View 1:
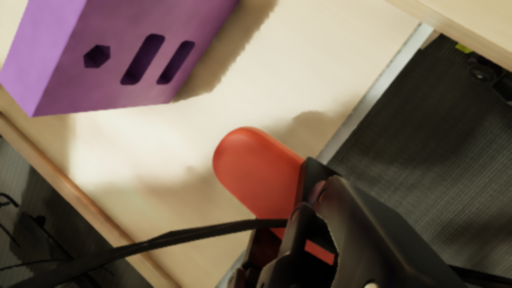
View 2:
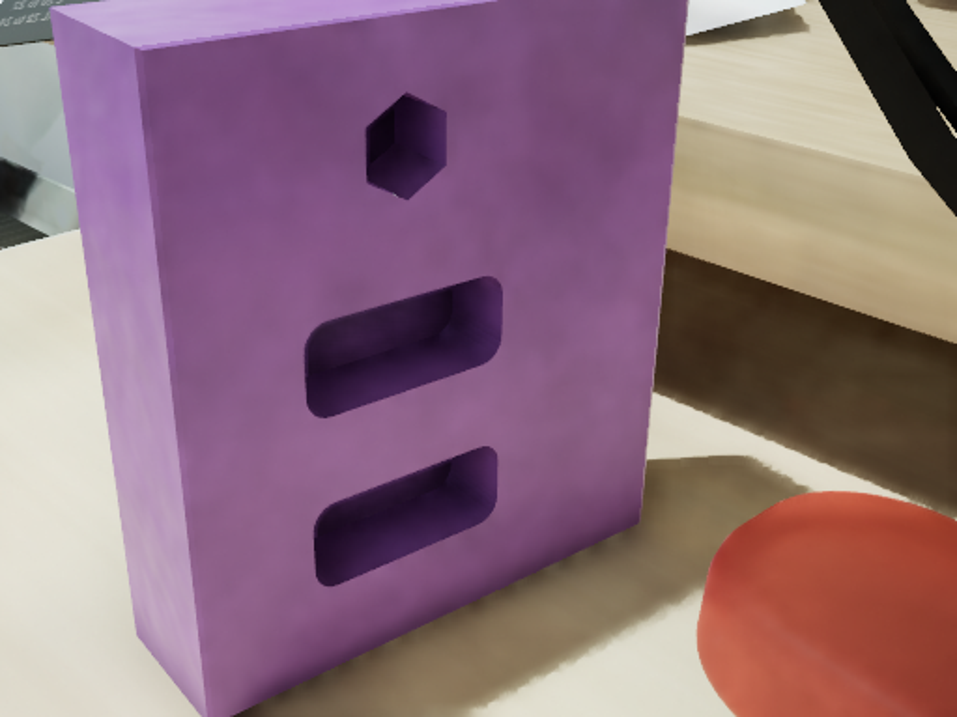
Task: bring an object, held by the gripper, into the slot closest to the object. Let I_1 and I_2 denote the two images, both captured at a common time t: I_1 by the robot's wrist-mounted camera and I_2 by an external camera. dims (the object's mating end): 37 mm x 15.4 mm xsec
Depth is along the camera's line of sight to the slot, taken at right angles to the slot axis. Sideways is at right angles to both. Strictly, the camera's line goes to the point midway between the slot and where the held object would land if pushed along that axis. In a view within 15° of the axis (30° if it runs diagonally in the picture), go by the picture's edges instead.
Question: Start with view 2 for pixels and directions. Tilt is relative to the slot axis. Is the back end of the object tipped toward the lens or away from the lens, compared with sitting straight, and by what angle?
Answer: Away from the lens, 7°
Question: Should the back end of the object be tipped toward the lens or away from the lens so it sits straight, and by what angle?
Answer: Toward the lens, 7°
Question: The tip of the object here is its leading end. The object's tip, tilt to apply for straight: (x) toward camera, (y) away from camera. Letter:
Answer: y
